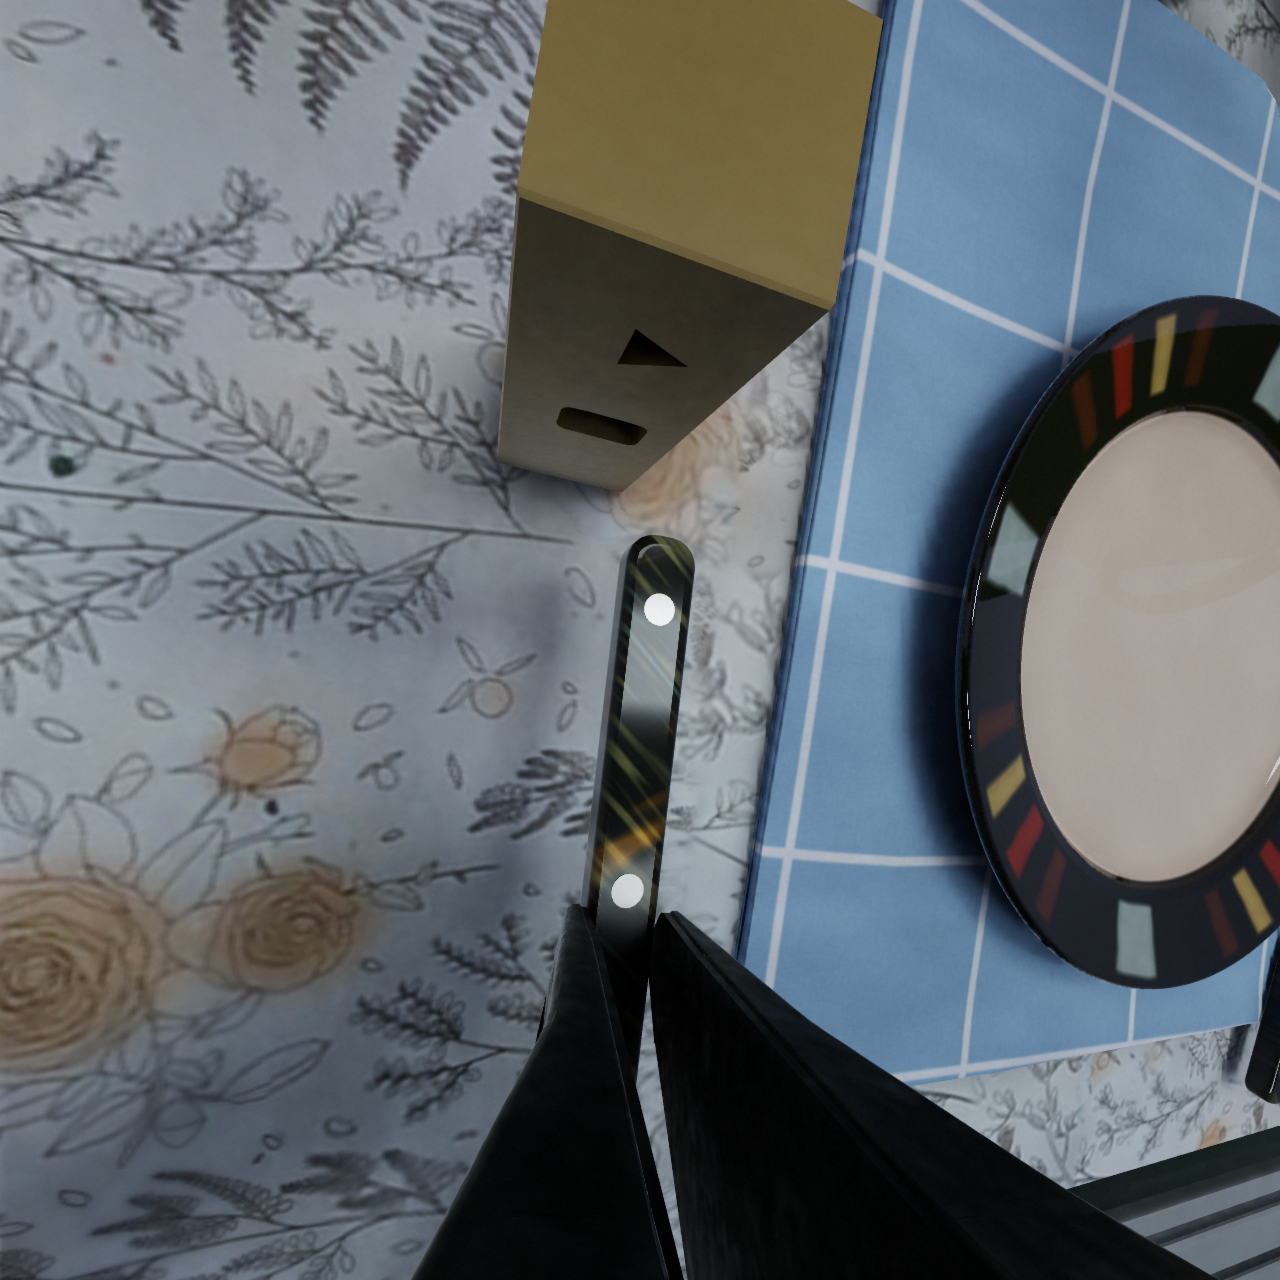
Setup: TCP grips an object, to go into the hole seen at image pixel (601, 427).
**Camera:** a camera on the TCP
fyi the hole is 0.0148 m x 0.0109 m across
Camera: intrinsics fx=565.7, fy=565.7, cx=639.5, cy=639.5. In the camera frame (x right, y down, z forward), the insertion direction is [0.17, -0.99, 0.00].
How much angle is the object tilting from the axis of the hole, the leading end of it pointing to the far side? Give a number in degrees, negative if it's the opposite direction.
5
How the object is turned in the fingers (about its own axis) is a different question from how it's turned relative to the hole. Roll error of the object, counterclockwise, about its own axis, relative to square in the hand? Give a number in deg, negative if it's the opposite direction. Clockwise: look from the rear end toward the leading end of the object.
-6
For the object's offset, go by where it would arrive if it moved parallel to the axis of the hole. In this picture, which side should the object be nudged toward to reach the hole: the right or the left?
It should be nudged toward the left.
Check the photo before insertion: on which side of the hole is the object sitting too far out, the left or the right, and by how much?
The right, 13 mm
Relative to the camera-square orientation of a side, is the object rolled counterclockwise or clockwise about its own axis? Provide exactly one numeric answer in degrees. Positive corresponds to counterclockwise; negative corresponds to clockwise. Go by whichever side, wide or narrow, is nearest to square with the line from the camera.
-18
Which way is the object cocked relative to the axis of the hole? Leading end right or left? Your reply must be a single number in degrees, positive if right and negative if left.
-3
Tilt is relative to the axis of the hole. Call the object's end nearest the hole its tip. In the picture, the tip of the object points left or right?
left
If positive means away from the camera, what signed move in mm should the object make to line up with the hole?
-2 mm
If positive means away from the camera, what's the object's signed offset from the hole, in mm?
+2 mm
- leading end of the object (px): [659, 539]
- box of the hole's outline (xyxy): [554, 404, 650, 447]
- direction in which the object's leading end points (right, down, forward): [0.11, -0.99, 0.09]
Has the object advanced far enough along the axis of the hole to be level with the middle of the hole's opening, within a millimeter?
no
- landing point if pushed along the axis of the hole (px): [675, 445]
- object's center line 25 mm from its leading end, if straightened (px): [636, 678]
